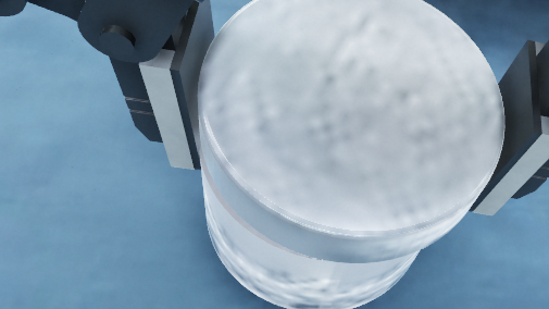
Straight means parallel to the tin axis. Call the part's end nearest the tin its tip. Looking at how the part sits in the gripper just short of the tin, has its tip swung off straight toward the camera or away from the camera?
Its tip has swung 3° away from the camera.
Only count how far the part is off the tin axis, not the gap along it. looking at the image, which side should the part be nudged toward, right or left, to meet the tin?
left
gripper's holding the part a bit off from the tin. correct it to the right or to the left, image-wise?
to the left
